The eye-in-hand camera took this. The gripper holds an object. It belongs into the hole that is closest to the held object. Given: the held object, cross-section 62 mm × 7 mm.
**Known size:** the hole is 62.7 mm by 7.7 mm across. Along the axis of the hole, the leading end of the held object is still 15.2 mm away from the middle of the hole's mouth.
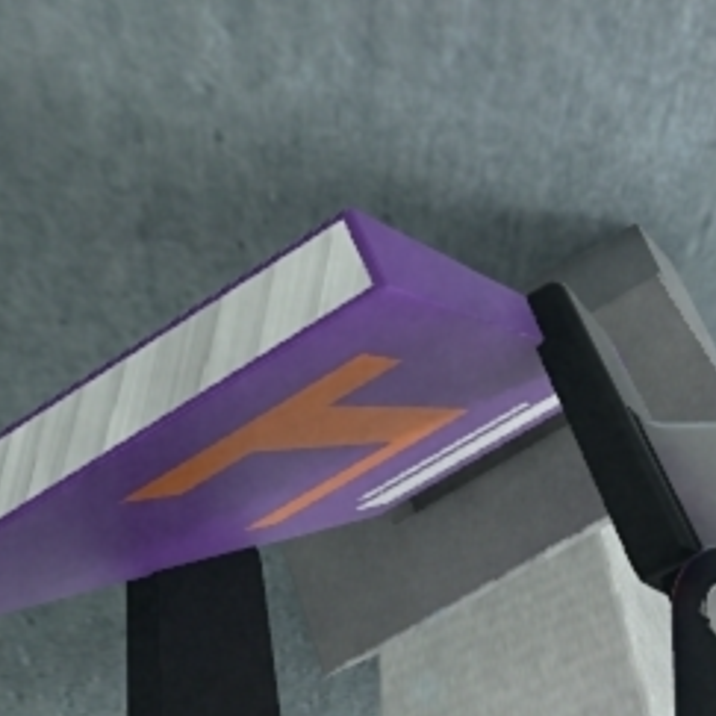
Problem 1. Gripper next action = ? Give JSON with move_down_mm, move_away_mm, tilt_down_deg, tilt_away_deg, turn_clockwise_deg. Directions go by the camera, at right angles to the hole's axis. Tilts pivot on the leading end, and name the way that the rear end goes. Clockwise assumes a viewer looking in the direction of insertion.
{"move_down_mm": 2.6, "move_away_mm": 2.9, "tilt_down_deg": -4, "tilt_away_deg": 2, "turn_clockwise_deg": -1}
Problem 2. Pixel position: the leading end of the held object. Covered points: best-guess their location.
(493, 429)
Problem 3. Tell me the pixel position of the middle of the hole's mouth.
(501, 443)
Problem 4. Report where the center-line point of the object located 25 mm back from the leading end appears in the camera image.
(449, 432)
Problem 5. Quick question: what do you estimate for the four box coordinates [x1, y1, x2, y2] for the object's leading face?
[365, 340, 629, 515]
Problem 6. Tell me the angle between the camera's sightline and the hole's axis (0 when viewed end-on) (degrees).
19
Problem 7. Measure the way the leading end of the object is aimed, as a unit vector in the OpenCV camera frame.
[0.29, 0.23, 0.93]
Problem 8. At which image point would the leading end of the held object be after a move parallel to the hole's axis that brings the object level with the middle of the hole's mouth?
(514, 433)
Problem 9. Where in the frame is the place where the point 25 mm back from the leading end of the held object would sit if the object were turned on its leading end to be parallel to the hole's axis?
(448, 421)
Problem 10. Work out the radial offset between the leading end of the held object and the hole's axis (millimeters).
3.9
